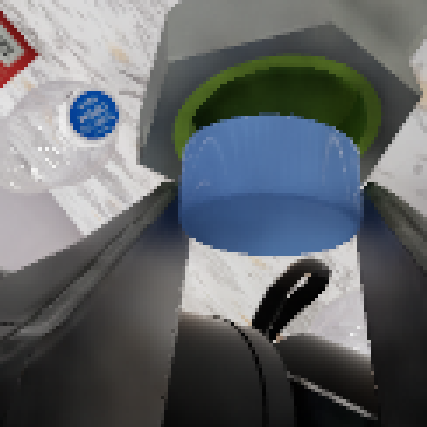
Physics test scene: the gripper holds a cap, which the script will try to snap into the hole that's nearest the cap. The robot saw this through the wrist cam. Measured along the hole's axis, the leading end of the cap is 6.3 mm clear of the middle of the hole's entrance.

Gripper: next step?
Tilt the cap's tail end 10° to the right and 11° nearer to the camera, pivoting on its leading end. Move the cap 2 mm to the right. Then push it straight in.

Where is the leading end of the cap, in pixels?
(271, 156)

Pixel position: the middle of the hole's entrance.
(279, 131)

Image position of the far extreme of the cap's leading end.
(280, 190)

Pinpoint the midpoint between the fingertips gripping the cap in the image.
(271, 155)

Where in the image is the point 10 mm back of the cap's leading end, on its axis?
(270, 207)

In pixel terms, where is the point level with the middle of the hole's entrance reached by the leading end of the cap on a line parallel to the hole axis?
(267, 130)

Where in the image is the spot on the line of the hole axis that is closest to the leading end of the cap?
(283, 157)
